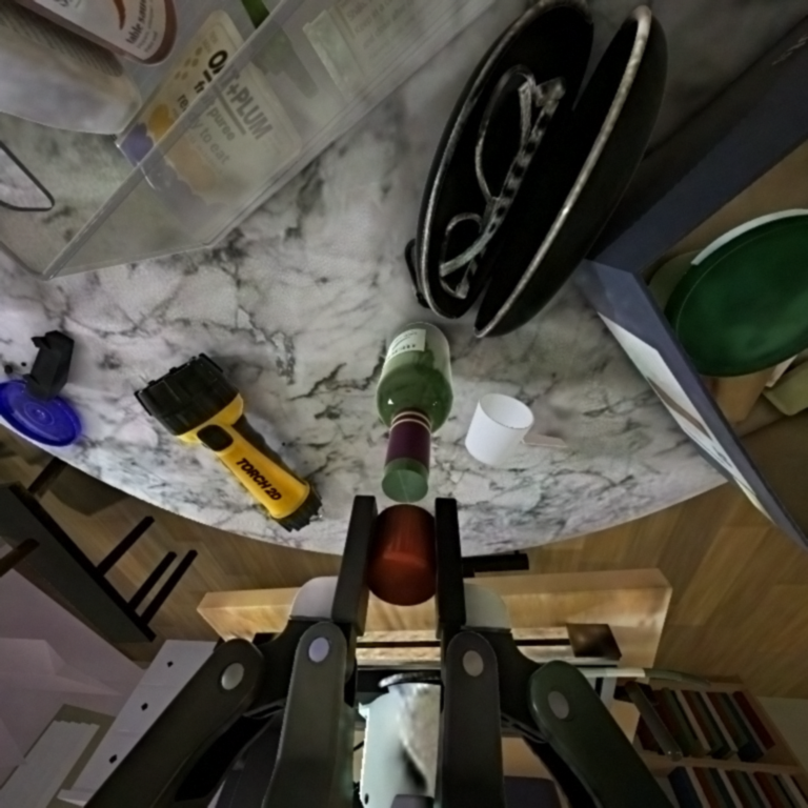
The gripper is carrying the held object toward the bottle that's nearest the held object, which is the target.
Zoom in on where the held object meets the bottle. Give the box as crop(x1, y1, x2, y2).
crop(310, 420, 520, 630)
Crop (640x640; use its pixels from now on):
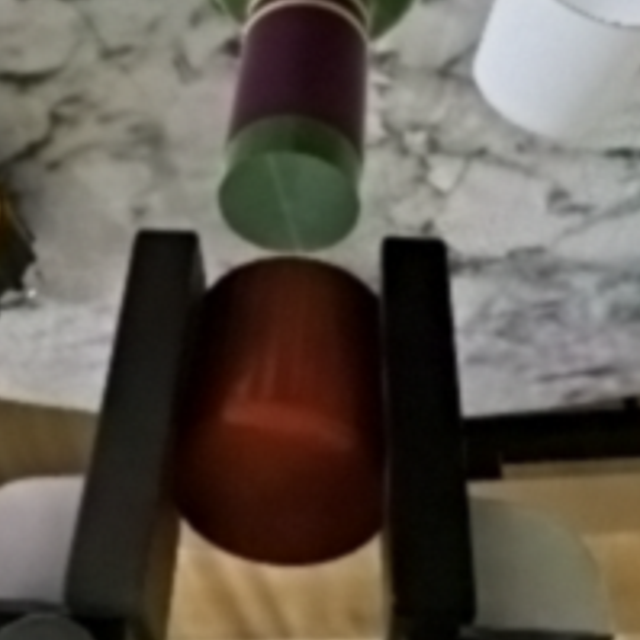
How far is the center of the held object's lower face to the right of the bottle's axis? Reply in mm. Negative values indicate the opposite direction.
2
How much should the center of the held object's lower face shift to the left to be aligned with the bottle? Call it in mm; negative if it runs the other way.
2
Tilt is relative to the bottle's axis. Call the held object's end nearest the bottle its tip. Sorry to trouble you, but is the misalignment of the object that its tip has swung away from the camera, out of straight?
Yes
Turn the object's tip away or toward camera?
toward
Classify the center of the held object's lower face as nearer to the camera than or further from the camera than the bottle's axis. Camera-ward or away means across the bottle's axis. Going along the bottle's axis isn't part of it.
Nearer
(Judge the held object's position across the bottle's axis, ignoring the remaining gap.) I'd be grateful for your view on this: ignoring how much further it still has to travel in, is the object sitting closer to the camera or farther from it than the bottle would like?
closer
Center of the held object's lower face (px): (292, 331)
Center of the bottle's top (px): (288, 205)
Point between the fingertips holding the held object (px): (294, 276)
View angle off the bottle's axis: 46.1°
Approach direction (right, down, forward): [0.08, -0.51, 0.85]
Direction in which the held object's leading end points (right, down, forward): [0.06, -0.38, 0.92]
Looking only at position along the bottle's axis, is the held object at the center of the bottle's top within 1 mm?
No
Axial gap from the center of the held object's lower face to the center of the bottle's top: 23 mm
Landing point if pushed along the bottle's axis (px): (305, 196)
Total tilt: 8.5°
